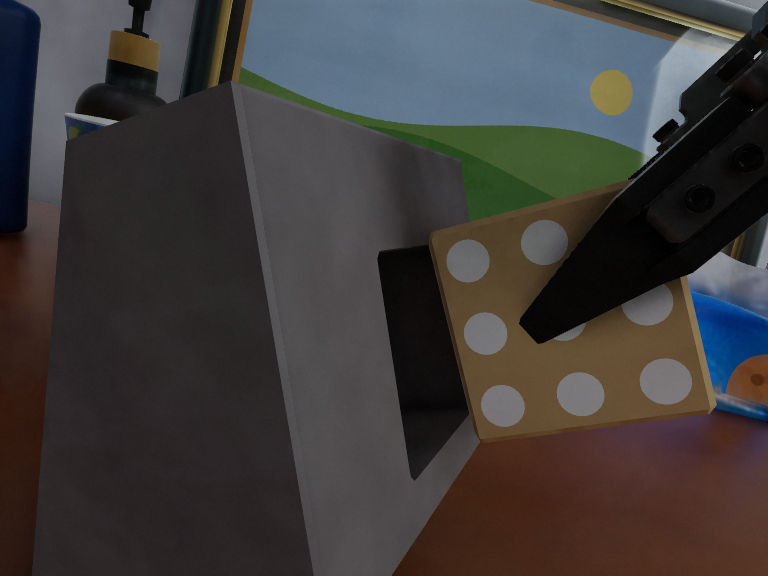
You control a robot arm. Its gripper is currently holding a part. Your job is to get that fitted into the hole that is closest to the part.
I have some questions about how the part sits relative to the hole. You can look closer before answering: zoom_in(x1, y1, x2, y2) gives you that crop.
zoom_in(260, 100, 730, 570)
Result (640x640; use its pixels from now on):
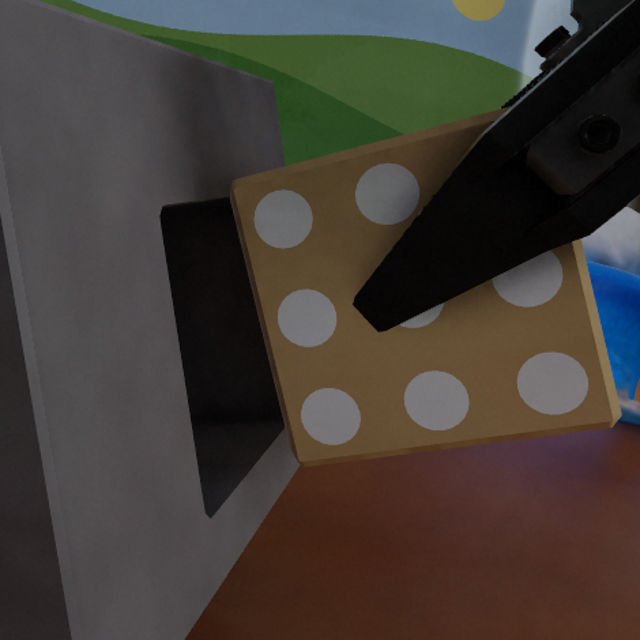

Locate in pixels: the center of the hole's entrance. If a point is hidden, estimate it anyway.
[237, 331]

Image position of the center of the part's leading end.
[280, 304]

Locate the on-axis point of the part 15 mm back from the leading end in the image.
[350, 289]

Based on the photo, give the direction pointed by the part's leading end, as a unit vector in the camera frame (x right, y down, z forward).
[-0.92, 0.22, 0.31]

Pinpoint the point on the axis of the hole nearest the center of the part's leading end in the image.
[263, 330]

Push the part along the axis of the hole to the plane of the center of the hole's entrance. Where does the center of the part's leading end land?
[255, 306]

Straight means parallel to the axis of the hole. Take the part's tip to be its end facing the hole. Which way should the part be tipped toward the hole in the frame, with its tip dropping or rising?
rising

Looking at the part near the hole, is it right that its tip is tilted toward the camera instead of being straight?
Yes

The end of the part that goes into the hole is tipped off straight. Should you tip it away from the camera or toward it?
away

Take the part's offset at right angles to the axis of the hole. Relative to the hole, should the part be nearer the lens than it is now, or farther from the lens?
Nearer
